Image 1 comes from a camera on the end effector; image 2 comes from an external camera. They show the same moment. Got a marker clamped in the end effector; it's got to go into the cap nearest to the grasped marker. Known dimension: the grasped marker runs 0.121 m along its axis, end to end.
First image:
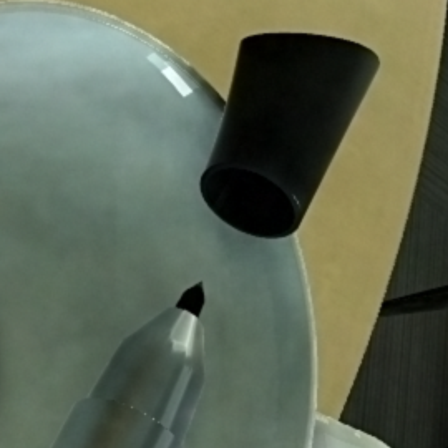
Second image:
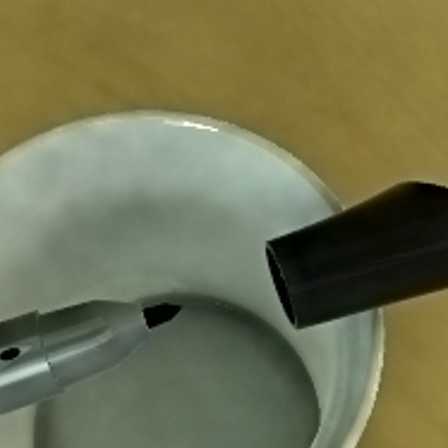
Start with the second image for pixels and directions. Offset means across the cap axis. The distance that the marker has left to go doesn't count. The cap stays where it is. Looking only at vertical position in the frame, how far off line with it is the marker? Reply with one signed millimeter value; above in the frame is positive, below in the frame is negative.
+1.8 mm
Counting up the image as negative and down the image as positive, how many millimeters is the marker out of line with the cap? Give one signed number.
-1.8 mm
